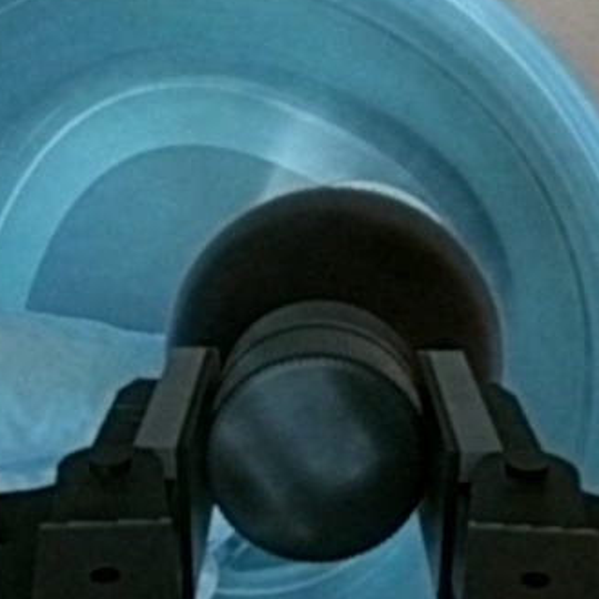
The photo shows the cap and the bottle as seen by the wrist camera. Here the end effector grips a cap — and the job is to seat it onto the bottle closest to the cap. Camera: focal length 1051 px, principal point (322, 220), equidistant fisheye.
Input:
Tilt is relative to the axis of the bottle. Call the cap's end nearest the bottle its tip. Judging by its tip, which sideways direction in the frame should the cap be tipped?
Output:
Right

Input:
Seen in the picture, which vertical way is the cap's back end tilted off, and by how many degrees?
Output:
Down, 4.7°
